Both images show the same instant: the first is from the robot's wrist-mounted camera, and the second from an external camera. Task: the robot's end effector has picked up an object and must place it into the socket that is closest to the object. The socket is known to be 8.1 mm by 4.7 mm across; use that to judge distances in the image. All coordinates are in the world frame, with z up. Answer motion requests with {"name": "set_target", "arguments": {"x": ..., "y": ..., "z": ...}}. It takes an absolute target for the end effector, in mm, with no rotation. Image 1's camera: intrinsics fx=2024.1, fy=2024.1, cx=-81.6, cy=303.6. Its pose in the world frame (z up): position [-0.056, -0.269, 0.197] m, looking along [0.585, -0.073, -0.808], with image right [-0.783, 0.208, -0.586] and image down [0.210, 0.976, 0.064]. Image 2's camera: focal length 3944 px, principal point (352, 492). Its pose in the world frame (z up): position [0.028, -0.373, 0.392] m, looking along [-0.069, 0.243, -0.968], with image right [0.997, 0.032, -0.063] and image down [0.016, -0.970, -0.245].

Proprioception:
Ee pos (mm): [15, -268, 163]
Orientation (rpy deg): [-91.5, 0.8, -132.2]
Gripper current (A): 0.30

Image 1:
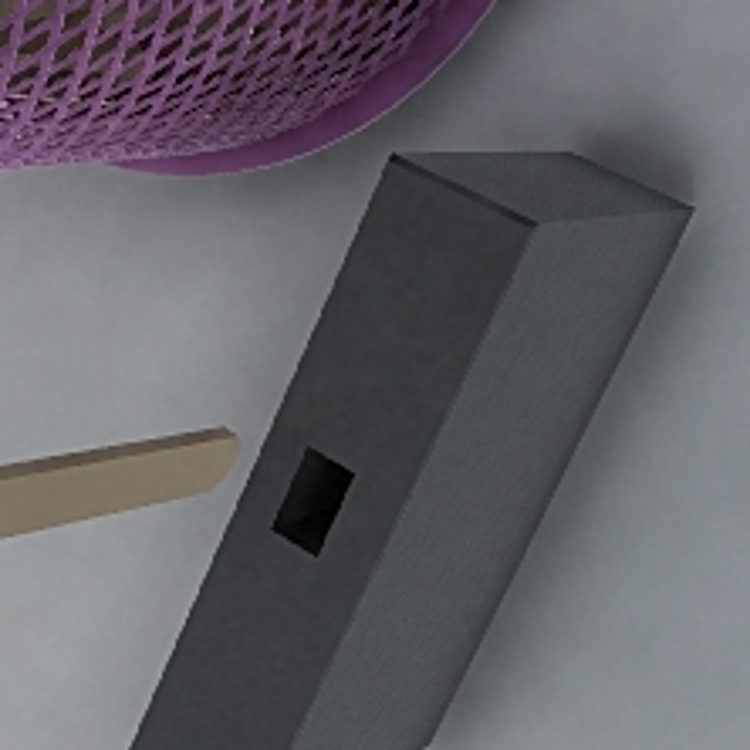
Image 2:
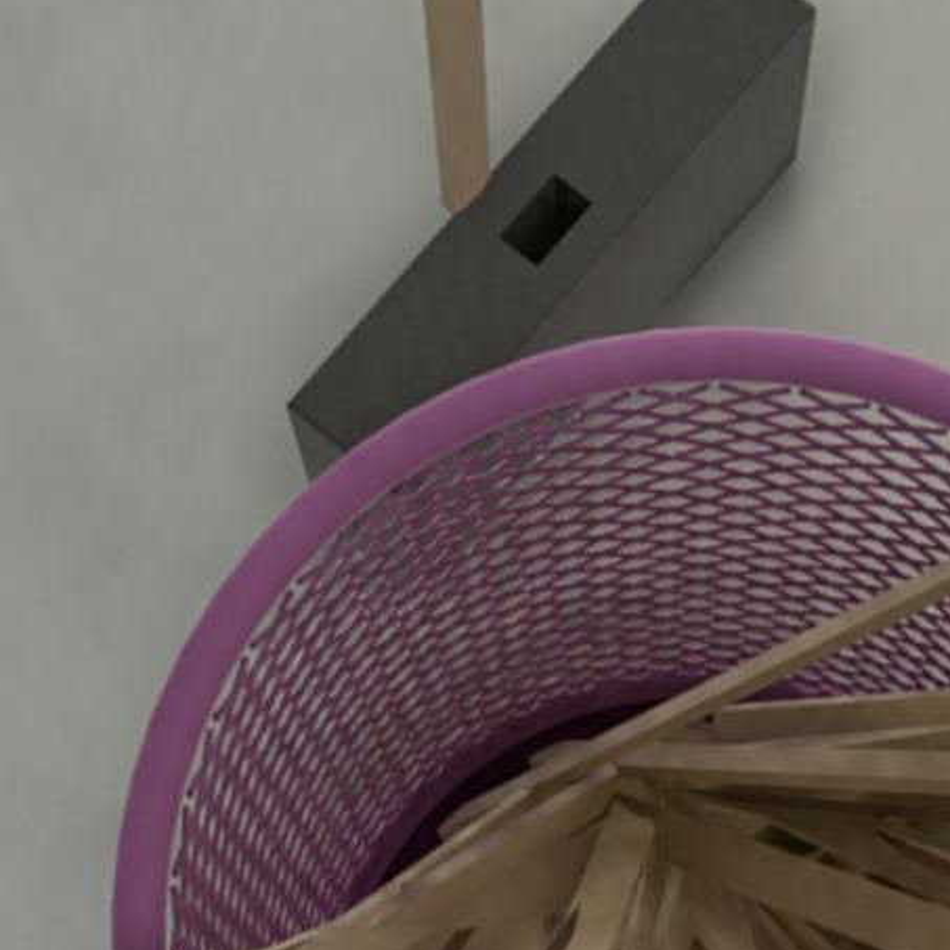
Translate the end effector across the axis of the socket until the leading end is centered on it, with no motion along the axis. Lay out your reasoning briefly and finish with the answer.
Now at [15, -268, 163]
Move by [6, 6, 0]
x: 15 + 6 = 21
y: -268 + 6 = -262
z: 163 + 0 = 163
Answer: {"name": "set_target", "arguments": {"x": 21, "y": -262, "z": 163}}
